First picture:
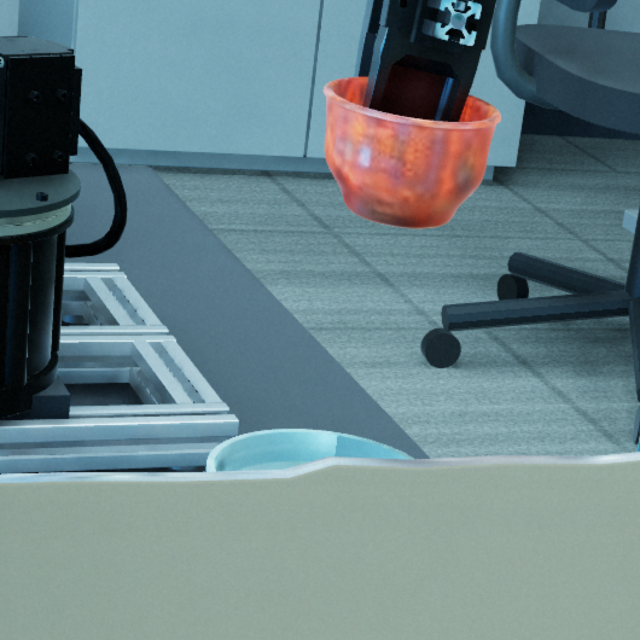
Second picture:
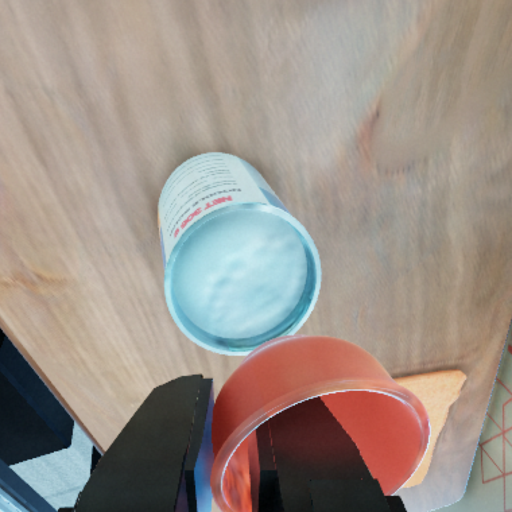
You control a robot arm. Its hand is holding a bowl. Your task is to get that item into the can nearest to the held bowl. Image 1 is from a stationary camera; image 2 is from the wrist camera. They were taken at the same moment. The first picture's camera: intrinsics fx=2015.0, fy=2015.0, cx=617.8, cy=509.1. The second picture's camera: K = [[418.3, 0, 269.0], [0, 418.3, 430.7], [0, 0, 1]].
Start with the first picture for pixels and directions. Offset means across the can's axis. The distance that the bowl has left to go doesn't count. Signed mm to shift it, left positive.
11.6 mm
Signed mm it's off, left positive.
-11.6 mm
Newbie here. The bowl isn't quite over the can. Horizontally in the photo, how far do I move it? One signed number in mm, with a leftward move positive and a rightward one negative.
+11.6 mm
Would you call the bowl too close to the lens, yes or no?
No
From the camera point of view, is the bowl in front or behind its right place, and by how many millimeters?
Behind, 5.7 mm
